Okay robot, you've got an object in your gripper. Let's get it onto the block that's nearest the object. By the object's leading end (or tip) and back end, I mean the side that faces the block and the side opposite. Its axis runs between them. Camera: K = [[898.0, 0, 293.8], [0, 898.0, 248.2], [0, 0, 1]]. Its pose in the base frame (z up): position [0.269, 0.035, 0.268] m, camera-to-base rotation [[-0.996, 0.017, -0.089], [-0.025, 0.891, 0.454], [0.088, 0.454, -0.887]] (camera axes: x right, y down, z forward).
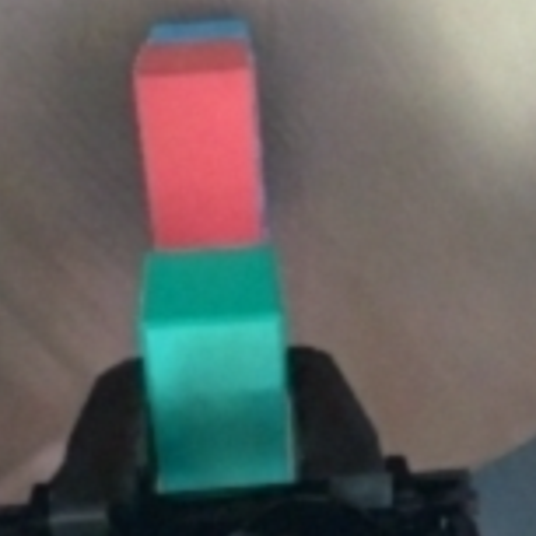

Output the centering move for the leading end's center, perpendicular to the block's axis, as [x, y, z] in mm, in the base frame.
[3.2, -32.5, 0.0]

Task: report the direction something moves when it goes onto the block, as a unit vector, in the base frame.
[0.00, 0.00, -1.00]

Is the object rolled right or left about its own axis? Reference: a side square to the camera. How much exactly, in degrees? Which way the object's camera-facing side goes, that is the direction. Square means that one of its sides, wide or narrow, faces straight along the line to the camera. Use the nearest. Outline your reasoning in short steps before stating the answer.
Across its leading end, its midline runs from [158, 353] to [278, 344]
Square to the camera, that would run from [158, 351] to [278, 347]
So it's rolled about 3° left
Answer: left, 3 degrees

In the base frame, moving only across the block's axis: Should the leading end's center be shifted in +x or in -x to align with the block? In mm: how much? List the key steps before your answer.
Move right ≈ -3.4 mm, along [-1.00, 0.01, 0.00]
Move away from the camera ≈ -32.5 mm, along [0.01, 1.00, 0.00]
x: -3.4 × -1.0 + -32.5 × 0.01 = 3.1 mm
Answer: +x, 3.1 mm

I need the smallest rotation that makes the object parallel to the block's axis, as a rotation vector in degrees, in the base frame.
[5, 0, 0]

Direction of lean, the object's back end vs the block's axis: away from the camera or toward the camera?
away

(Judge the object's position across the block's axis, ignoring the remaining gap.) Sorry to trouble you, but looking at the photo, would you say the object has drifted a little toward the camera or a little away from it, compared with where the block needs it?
away

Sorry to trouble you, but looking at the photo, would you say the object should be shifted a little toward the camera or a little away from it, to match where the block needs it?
toward

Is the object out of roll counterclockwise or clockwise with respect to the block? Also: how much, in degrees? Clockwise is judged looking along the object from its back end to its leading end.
0 degrees

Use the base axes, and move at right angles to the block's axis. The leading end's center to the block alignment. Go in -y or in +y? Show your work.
Move right ≈ -3.4 mm, along [-1.00, 0.01, 0.00]
Move away from the camera ≈ -32.5 mm, along [0.01, 1.00, 0.00]
y: -3.4 × 0.01 + -32.5 × 1.0 = -32.5 mm
Answer: -y

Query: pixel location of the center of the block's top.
[203, 186]

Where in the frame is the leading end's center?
[218, 349]

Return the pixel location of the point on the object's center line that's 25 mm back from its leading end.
[220, 419]

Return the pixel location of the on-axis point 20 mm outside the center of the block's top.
[203, 220]

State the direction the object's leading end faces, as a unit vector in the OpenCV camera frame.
[-0.09, -0.53, 0.84]

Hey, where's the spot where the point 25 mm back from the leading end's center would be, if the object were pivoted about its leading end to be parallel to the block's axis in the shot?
[220, 411]

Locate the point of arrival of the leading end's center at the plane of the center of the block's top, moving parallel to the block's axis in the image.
[217, 297]

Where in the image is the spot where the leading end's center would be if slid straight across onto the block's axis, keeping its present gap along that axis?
[203, 230]
